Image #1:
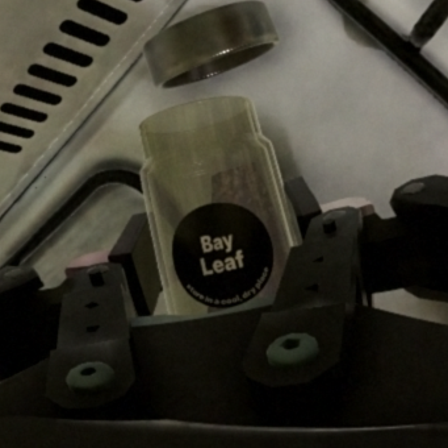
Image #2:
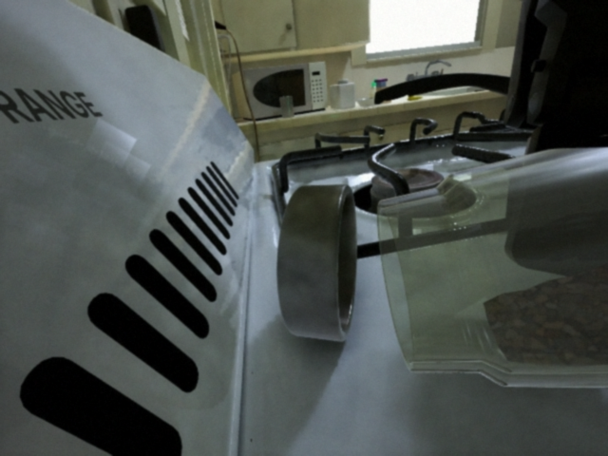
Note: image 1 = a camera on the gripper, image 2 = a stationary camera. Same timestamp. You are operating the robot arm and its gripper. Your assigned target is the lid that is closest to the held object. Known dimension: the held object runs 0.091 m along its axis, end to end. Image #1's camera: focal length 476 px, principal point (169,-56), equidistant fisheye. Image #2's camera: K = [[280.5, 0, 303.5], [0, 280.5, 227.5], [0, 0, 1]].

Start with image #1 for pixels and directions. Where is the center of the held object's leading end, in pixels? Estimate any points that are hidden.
(195,116)
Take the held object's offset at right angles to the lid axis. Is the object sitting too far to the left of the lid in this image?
Yes
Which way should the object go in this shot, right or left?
It should go right.
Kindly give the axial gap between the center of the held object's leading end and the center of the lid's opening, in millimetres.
12 mm
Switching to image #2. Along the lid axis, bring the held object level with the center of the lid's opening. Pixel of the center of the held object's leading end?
(342,277)
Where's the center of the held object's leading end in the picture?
(396,280)
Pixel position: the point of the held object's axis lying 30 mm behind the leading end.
(557,261)
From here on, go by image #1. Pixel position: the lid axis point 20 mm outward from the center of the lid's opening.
(240,124)
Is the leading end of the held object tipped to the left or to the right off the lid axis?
Right
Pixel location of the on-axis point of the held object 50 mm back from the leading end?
(231,266)
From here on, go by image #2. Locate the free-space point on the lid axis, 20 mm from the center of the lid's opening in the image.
(424,264)
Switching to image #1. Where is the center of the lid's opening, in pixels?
(218,66)
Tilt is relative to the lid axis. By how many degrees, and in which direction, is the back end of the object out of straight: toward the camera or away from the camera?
12.2°, toward the camera
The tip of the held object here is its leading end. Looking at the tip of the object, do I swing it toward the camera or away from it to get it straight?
Toward
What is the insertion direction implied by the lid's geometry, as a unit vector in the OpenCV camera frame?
[-0.33, -0.86, 0.39]
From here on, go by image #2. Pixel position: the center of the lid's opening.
(349,260)
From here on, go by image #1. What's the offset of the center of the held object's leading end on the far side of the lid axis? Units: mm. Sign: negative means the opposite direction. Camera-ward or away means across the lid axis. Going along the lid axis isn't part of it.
3
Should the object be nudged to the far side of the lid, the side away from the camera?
No
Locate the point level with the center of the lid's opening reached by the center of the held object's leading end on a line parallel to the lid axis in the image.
(182,81)
